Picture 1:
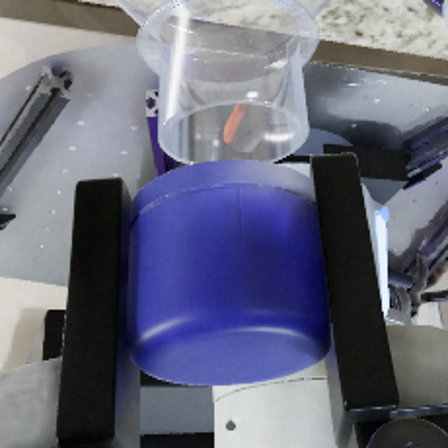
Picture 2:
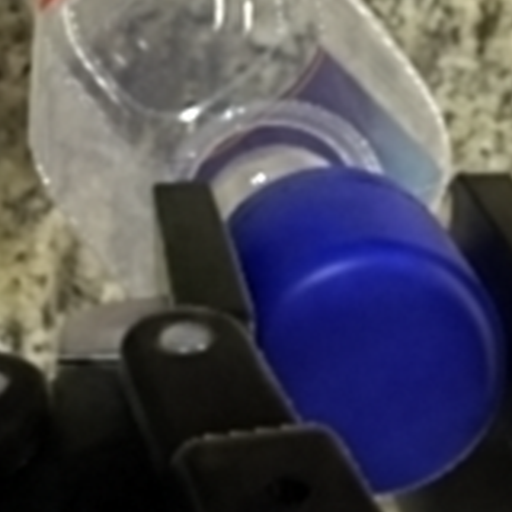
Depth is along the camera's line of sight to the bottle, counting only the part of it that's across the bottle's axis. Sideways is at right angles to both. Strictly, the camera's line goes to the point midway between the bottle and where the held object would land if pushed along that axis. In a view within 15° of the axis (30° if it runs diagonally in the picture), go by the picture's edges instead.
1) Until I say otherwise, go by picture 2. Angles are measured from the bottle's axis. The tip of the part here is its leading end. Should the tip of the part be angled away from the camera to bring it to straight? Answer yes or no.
yes
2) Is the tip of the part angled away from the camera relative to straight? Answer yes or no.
no
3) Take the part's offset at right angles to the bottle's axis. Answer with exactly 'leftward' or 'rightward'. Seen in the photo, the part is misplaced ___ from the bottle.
rightward
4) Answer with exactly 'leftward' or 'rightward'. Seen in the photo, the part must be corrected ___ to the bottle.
leftward
